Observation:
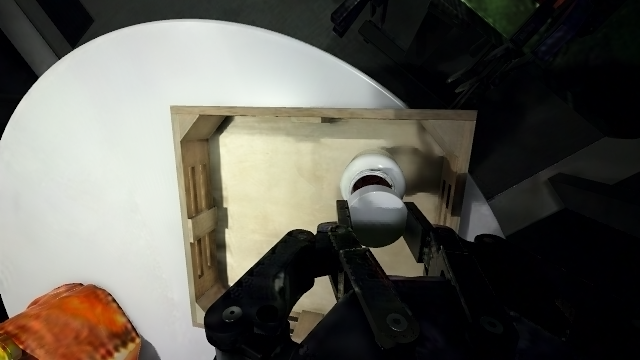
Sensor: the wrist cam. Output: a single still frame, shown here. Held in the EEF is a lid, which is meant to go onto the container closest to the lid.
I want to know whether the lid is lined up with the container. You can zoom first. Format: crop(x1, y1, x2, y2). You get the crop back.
crop(320, 160, 430, 270)
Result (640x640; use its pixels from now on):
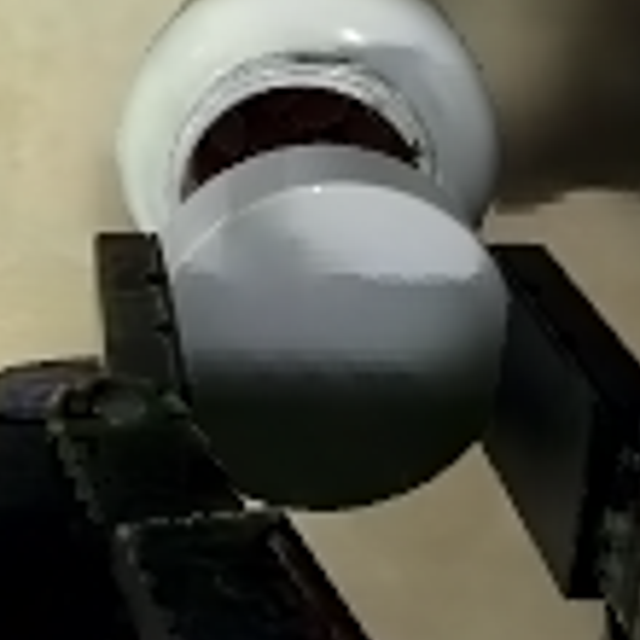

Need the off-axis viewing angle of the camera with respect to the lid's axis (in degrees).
28

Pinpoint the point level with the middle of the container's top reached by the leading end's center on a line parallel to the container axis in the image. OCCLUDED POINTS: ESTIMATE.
(314, 230)

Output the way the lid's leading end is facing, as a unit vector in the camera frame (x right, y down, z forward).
[0.02, -0.32, 0.95]

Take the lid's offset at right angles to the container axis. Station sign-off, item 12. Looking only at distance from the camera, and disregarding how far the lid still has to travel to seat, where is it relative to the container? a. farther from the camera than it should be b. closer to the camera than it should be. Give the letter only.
a

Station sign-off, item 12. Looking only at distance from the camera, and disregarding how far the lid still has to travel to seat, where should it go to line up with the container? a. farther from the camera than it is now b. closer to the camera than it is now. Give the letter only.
b

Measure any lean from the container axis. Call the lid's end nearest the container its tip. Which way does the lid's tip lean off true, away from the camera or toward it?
Toward

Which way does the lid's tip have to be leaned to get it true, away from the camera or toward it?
Away

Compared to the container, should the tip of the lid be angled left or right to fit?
Right.

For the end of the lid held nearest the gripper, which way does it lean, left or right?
right

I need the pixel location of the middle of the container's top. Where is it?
(299, 200)

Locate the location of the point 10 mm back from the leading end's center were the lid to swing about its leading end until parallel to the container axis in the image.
(311, 339)

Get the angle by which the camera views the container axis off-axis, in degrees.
16

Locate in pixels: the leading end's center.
(312, 308)

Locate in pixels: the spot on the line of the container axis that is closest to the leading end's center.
(294, 272)

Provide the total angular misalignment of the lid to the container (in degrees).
13

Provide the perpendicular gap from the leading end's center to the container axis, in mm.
4.7
